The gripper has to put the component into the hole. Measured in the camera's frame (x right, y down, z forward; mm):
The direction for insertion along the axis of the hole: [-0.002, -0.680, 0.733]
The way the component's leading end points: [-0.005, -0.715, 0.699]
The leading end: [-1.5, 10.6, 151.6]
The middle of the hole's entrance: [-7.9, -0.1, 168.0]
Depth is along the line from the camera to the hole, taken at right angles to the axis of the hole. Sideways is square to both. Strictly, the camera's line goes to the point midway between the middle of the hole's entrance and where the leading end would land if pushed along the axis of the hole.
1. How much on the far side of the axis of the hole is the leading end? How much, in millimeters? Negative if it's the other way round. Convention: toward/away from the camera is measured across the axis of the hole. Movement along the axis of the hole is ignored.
-3.5
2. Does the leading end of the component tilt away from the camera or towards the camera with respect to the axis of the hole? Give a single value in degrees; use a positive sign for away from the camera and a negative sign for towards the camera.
-3
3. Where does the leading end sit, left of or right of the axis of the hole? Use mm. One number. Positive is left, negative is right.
-6.3
